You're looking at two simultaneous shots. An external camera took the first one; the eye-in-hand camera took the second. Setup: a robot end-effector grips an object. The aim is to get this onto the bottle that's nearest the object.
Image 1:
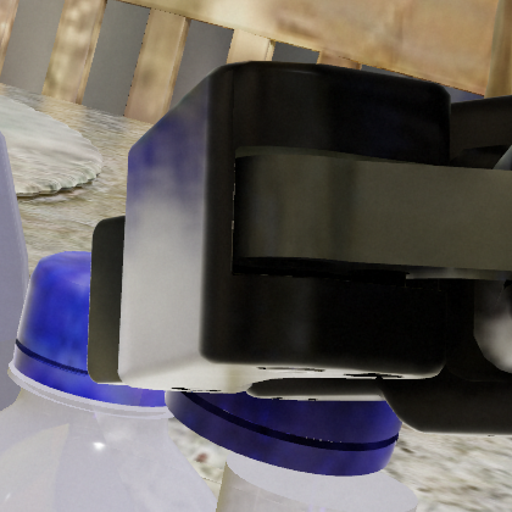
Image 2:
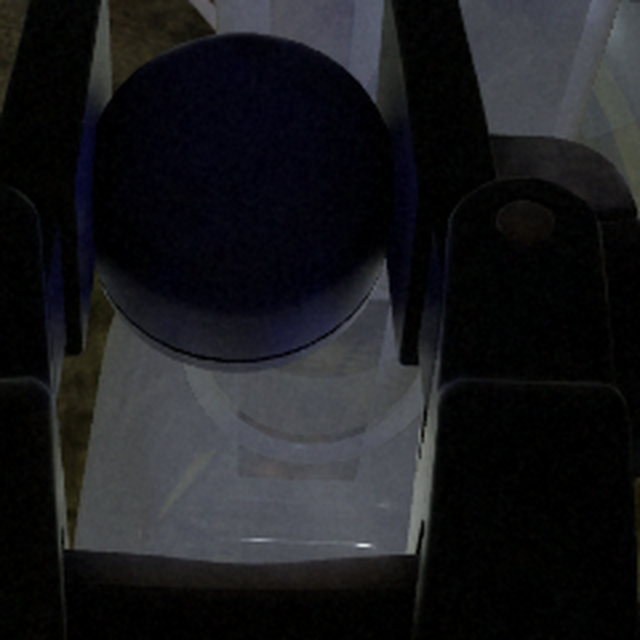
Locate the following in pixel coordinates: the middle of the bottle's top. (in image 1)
(322, 478)
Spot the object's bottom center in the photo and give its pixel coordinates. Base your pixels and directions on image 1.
(277, 426)
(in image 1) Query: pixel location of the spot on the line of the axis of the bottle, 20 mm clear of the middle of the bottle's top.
(355, 335)
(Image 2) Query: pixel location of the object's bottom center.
(239, 237)
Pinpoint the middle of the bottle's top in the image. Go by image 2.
(321, 271)
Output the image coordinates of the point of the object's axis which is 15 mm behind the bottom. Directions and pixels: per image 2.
(239, 176)
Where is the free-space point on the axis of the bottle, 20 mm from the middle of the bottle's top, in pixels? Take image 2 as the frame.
(331, 176)
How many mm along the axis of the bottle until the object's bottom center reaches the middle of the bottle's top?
7 mm
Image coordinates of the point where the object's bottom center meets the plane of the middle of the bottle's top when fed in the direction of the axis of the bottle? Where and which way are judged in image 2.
(239, 267)
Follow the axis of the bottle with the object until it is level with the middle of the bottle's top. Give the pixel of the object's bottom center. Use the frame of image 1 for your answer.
(265, 475)
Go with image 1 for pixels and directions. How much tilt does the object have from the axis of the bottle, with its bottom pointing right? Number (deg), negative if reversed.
-3
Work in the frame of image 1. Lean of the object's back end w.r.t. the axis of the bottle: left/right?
Right
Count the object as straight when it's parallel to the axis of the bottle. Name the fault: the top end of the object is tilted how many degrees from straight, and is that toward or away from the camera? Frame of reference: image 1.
5 degrees toward the camera
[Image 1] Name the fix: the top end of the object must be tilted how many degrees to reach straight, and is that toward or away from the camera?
5 degrees away from the camera
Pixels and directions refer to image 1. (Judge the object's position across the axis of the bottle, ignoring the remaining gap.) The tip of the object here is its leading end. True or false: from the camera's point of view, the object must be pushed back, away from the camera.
True
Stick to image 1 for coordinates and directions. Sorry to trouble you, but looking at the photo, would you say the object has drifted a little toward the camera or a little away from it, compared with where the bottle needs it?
toward
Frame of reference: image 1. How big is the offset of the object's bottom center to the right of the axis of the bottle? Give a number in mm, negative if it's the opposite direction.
-7
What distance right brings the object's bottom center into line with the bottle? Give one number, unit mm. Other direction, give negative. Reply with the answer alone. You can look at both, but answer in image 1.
7
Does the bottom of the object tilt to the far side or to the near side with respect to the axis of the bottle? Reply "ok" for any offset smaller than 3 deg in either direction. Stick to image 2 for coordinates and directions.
Far side
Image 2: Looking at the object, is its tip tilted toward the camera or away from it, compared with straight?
away
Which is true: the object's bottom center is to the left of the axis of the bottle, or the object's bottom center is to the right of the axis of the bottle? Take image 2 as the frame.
Left
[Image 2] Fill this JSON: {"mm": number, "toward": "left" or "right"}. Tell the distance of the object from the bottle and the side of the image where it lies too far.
{"mm": 9, "toward": "left"}
